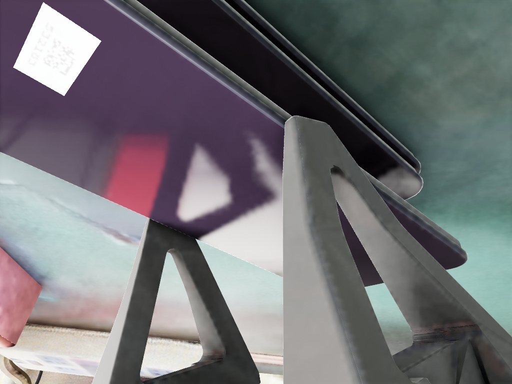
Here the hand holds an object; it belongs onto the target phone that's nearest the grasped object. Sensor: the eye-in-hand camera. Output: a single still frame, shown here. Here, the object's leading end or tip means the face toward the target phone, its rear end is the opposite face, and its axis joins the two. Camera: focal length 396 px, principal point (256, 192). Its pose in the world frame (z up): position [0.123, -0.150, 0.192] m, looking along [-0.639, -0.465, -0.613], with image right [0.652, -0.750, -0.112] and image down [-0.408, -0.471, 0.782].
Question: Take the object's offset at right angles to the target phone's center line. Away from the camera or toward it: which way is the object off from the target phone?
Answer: toward

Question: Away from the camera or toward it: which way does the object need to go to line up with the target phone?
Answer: away

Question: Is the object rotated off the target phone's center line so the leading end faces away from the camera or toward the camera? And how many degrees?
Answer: 6 degrees toward

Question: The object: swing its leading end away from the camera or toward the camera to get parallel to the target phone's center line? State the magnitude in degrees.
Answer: 6 degrees away

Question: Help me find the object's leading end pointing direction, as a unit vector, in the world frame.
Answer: [0.08, 0.06, -1.00]

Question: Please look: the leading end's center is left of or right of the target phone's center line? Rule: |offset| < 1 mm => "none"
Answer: Right

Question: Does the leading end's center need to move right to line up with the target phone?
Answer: No

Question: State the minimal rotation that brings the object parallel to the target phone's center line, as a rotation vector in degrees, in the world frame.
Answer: [-3, 5, 0]

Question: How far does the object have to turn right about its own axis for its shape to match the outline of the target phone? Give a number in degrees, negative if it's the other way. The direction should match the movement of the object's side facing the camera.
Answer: -1
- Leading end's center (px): (248, 184)
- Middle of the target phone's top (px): (228, 128)
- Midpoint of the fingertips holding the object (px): (220, 176)
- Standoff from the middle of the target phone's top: 29.1 mm
